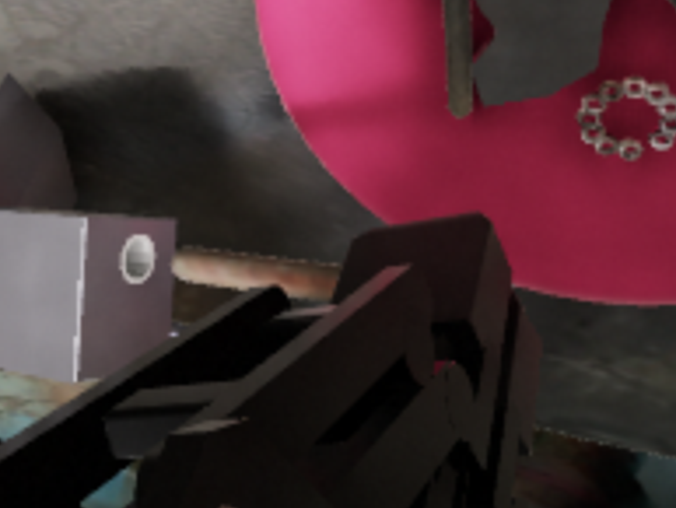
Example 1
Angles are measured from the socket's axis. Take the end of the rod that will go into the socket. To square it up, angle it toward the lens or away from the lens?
Toward the lens
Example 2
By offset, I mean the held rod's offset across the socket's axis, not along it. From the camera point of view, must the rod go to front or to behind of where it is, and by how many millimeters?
To behind, 3.2 mm
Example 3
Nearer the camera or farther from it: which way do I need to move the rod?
Farther from it.
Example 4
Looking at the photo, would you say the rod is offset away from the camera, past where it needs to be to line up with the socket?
No
